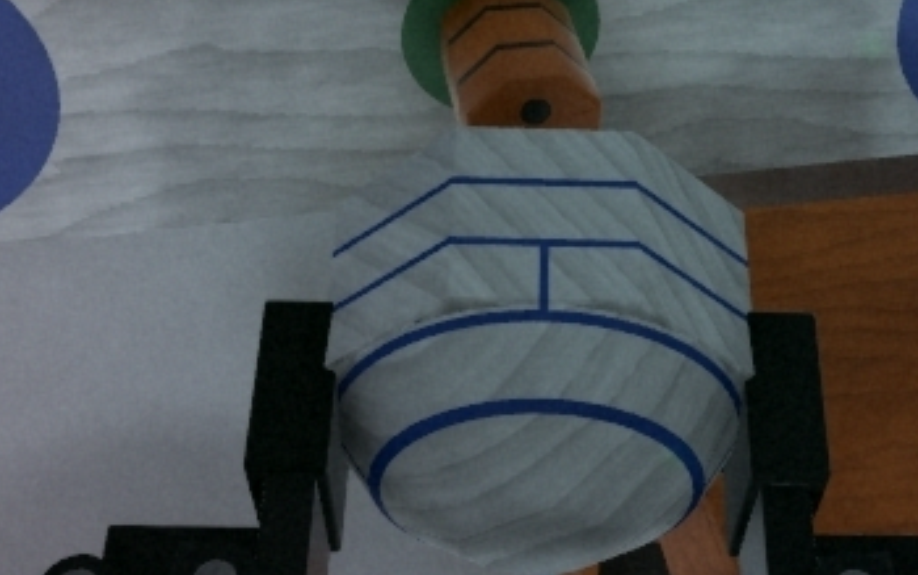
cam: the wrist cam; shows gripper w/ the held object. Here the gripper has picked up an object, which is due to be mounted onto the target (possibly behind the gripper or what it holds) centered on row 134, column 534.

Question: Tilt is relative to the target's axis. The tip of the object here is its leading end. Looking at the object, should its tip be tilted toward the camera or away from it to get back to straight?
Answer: away

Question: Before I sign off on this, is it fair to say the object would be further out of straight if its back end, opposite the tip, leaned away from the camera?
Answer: Yes

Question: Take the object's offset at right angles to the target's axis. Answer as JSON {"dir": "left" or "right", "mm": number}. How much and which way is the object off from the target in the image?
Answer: {"dir": "left", "mm": 3.0}

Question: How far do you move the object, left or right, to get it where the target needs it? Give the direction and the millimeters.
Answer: 3.0 mm right

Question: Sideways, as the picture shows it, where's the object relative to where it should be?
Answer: Too far left

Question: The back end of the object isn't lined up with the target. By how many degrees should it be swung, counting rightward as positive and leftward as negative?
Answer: +13°

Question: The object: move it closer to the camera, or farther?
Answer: Farther
